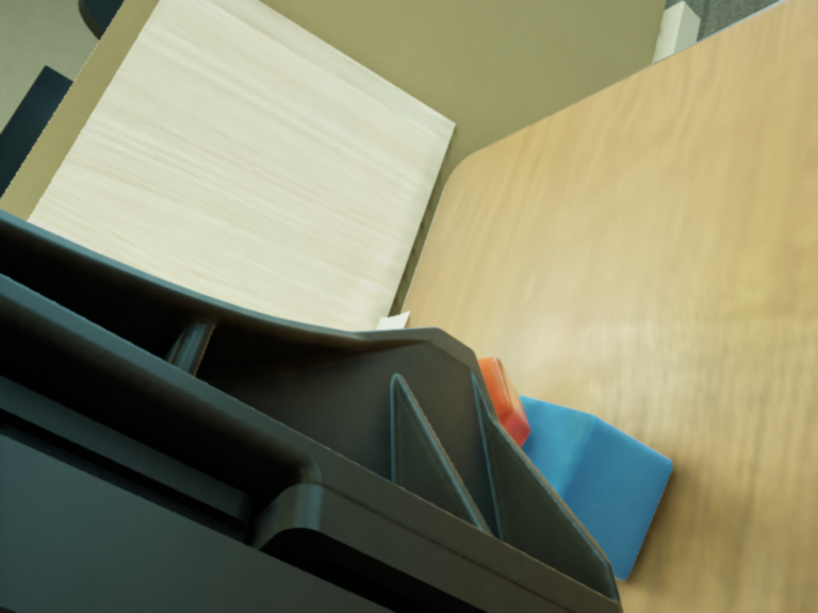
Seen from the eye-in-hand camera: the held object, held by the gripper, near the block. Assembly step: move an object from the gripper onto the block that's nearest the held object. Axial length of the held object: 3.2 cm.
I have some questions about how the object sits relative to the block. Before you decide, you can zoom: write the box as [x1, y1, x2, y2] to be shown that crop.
[340, 330, 620, 610]
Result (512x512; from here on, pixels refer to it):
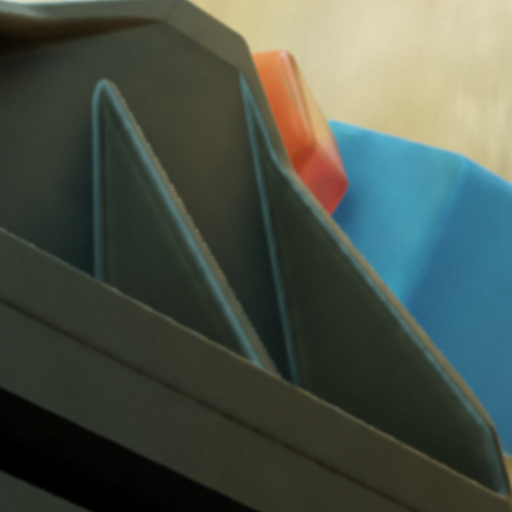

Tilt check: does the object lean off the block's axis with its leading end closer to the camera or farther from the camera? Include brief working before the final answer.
Leading end at (305, 188)
10 mm back along its center line: (253, 162)
If it were straight, that would be at (250, 160)
The difference has a component of 3.0 px closer to the camera
At about 4.62 px/mm, that's 3.0 / 4.62 = 0.6 mm
Its rear end leans asin(0.6 / 10) = 3° that way, so its leading end points farther from the camera
Answer: Farther

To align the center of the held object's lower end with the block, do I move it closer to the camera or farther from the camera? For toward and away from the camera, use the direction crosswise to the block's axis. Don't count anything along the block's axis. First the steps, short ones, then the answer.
Leading end at (305, 188), block at (337, 239)
Gap along the axis ≈ 1.8 mm
Pushed straight on, it lands at (315, 193)
Its miss has a component of 40.2 px farther from the camera
Scale that way ≈ 5.06 px/mm
Offset = 40.2 / 5.06 = 7.9 mm
Answer: Closer

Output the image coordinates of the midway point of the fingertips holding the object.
(150, 68)

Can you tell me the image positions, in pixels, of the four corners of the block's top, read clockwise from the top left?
(318, 110), (462, 153), (360, 395), (227, 316)

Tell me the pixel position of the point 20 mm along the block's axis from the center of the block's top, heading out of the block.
(221, 181)

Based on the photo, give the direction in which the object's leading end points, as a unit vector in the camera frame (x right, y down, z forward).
[0.75, 0.43, 0.51]

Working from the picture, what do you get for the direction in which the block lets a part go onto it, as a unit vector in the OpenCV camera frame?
[0.77, 0.45, 0.45]

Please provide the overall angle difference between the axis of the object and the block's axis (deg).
4°

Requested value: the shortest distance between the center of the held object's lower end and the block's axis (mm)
8.9 mm
